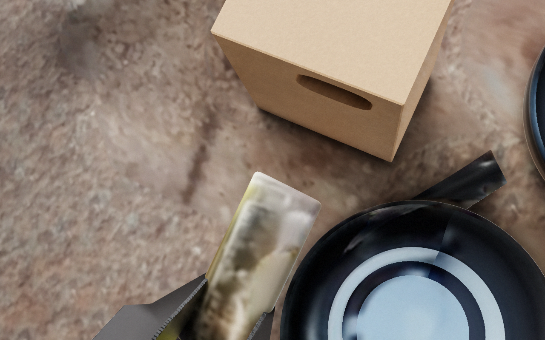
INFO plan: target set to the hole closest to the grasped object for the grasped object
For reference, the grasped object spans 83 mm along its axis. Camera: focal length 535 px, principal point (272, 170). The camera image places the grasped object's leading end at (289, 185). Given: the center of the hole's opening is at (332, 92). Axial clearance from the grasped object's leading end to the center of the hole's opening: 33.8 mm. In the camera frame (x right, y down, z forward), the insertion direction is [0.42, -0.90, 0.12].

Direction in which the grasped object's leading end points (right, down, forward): [0.42, -0.91, 0.05]
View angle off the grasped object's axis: 88°
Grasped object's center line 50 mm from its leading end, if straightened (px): (221, 330)
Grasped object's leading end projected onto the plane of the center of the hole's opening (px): (332, 92)
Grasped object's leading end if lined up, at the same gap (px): (289, 185)
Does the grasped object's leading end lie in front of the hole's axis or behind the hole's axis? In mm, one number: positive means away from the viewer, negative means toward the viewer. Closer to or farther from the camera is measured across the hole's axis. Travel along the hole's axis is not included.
0
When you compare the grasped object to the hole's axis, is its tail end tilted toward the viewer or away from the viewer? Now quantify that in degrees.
Away, 4°
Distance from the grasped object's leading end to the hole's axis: 0 mm
